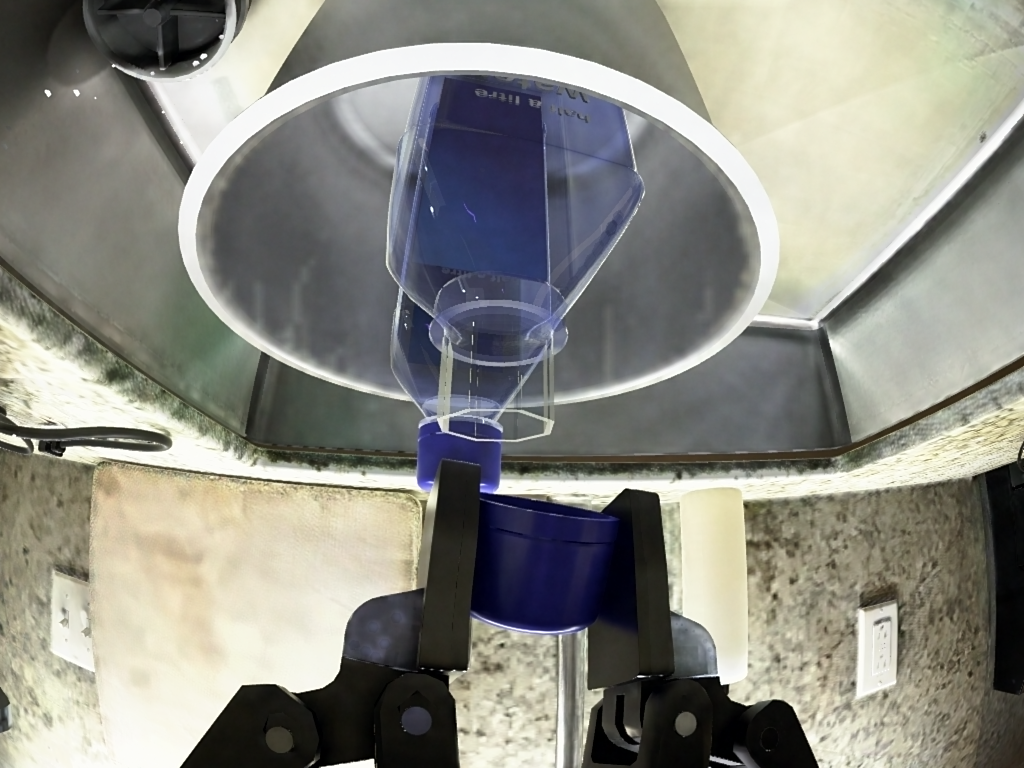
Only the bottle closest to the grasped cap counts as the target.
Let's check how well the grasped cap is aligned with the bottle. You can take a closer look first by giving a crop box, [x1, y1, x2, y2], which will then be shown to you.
[390, 260, 770, 640]
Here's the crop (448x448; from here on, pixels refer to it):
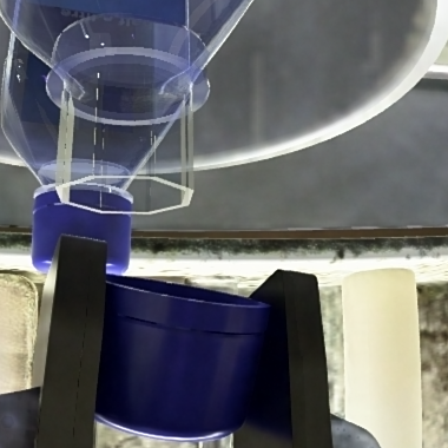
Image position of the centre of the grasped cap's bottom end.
[178, 289]
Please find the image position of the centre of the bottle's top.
[124, 196]
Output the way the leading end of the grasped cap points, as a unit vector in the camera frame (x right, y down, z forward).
[0.18, -0.97, 0.16]
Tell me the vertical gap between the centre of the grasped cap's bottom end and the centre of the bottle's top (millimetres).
17.4 mm
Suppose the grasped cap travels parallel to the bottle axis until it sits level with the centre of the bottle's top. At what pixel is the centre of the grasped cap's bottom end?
[178, 191]
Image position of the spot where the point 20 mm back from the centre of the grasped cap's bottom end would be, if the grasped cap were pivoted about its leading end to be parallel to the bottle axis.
[177, 407]
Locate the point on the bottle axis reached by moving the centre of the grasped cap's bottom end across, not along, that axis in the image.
[121, 291]
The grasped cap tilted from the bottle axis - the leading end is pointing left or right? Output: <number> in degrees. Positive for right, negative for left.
9
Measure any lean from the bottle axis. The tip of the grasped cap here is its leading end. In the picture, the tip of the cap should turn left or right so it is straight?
left
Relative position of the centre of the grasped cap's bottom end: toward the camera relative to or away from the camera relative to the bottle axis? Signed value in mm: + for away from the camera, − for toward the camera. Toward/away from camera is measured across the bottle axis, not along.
-4.0
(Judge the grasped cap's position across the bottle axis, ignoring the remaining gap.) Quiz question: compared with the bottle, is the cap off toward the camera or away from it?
Toward it
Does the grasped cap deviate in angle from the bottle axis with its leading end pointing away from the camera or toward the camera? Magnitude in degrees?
toward, 12 deg
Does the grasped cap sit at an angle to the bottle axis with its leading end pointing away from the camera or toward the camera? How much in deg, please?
toward, 12 deg
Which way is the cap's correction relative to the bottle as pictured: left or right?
Left
